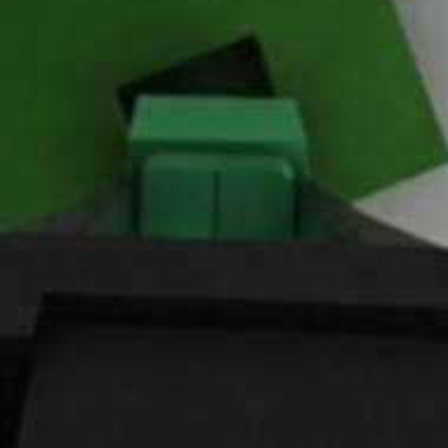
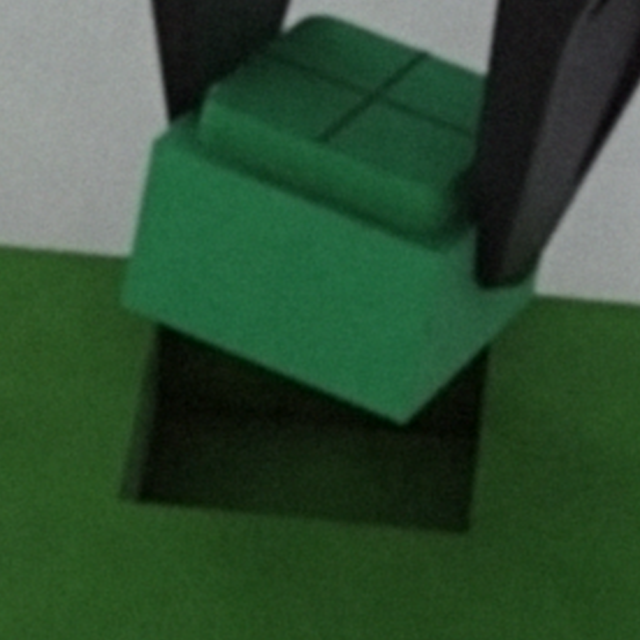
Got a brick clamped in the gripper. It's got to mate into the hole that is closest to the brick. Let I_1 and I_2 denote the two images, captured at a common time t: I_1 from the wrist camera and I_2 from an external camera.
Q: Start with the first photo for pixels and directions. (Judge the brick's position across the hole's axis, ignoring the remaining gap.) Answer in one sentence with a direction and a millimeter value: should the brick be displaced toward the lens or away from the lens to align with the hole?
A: It should be displaced 3.4 mm toward the lens.
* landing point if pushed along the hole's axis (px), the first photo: [209, 153]

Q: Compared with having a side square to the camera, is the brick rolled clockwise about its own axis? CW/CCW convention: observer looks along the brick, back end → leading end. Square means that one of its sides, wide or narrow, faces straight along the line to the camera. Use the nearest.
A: yes
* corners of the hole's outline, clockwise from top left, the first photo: [107, 90], [255, 32], [311, 182], [162, 243]

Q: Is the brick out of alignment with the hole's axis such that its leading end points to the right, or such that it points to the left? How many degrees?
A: right, 7°

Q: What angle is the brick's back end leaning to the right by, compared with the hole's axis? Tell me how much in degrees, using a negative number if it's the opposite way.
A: -7
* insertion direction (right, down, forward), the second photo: [-0.03, 0.83, 0.56]
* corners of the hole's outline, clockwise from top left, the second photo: [159, 299], [492, 330], [468, 534], [117, 500]
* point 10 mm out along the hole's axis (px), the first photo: [214, 152]
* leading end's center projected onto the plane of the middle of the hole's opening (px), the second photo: [324, 395]

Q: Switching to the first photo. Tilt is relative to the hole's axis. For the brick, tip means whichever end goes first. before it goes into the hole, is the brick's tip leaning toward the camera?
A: yes

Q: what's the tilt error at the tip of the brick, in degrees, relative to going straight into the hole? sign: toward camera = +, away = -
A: +6°
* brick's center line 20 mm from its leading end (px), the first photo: [215, 228]
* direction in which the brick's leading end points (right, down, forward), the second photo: [-0.17, 0.86, 0.49]
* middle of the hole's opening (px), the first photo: [209, 136]
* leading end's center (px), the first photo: [215, 172]
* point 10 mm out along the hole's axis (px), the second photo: [313, 333]

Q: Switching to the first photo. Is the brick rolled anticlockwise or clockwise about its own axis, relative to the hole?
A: clockwise

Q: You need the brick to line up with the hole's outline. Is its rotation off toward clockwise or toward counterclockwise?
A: It's off toward clockwise.
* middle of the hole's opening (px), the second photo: [309, 413]
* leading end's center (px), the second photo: [329, 302]
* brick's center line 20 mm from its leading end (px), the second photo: [366, 130]
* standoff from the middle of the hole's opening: 11.7 mm

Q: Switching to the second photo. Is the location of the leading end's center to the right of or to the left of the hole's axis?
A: right
